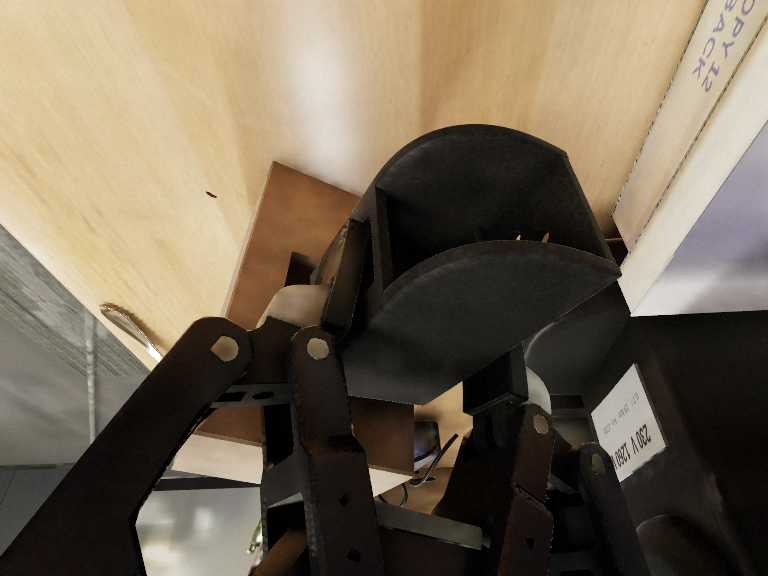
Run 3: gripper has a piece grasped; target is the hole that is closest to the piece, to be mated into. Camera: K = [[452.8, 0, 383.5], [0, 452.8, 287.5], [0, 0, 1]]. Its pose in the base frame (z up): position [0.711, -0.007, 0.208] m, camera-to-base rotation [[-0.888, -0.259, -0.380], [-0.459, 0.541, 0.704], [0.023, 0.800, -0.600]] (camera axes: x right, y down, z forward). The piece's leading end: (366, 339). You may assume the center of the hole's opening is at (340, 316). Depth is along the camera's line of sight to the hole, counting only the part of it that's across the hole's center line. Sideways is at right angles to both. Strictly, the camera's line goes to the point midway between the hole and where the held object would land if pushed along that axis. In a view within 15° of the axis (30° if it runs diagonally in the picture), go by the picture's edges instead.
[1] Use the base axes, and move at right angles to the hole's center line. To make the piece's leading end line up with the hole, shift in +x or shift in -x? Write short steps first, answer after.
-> Move right ≈ -12.7 mm, along [-0.84, 0.00, 0.54]
Move away from the camera ≈ 7.0 mm, along [-0.54, 0.00, -0.84]
x: -12.7 × -0.84 + 7.0 × -0.54 = 6.9 mm
So: +x
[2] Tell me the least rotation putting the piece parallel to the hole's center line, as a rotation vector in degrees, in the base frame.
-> [0, 0, 1]
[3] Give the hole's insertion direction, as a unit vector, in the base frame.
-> [0.00, 1.00, 0.00]
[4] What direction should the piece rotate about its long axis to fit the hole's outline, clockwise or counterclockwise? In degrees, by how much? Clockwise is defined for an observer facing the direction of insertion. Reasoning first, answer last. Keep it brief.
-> Across its leading end, its midline runs from (308, 327) to (418, 350)
Matched to the hole, that would run from (308, 321) to (418, 355)
So it's rolled about 6° counterclockwise
So: 6° clockwise
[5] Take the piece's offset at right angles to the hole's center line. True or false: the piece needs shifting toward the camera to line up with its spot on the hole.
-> False
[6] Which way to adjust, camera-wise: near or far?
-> Far.
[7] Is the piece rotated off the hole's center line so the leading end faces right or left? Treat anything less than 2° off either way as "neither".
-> neither
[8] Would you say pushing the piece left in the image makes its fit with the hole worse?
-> No
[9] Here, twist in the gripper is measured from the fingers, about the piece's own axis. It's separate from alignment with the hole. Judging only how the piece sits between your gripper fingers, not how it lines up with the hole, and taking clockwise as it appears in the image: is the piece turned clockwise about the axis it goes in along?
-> No
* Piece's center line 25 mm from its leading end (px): (401, 303)
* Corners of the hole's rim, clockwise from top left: (292, 250), (395, 286), (392, 387), (269, 354)
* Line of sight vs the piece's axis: 39°
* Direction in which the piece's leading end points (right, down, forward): [-0.48, 0.53, 0.70]
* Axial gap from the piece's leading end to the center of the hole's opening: 8.3 mm
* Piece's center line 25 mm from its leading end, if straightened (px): (400, 303)
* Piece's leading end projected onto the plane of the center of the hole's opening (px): (356, 349)
